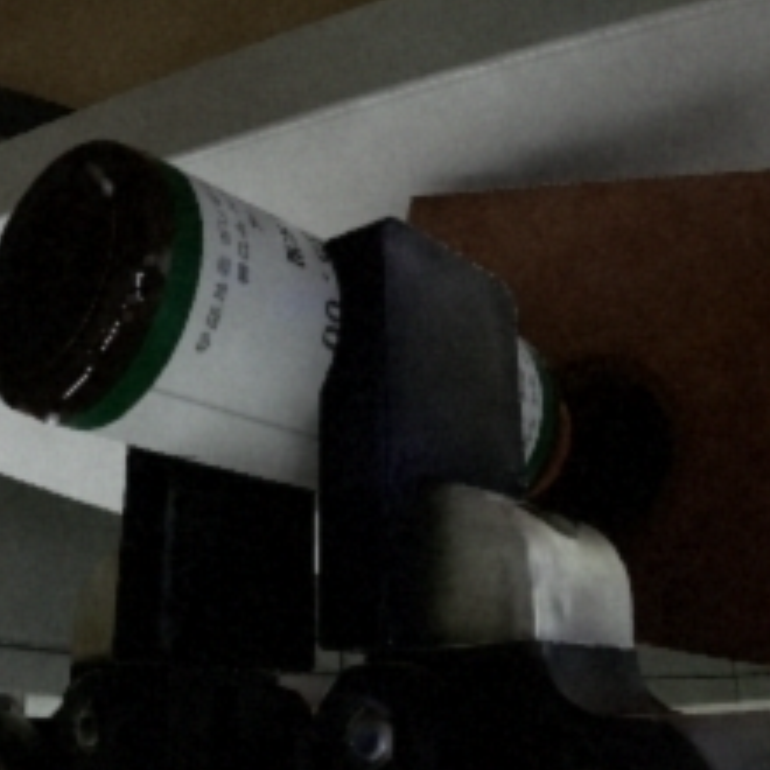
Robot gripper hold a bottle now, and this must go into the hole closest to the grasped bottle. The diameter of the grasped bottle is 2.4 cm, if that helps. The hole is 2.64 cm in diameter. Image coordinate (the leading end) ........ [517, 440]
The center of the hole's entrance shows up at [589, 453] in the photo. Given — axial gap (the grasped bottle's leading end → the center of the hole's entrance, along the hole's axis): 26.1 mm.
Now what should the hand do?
Move the bottle 2.2 mm toward the top of the picture and 4.8 mm further from the camera. Then push it straight in.

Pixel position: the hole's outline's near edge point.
[661, 483]

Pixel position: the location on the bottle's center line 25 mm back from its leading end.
[397, 397]

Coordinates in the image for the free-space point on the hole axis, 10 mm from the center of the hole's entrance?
[557, 439]

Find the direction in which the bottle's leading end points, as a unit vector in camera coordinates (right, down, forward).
[0.63, 0.28, 0.72]

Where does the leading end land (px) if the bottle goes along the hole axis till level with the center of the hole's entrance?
[608, 477]

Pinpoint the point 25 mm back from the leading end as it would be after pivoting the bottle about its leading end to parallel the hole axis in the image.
[397, 389]
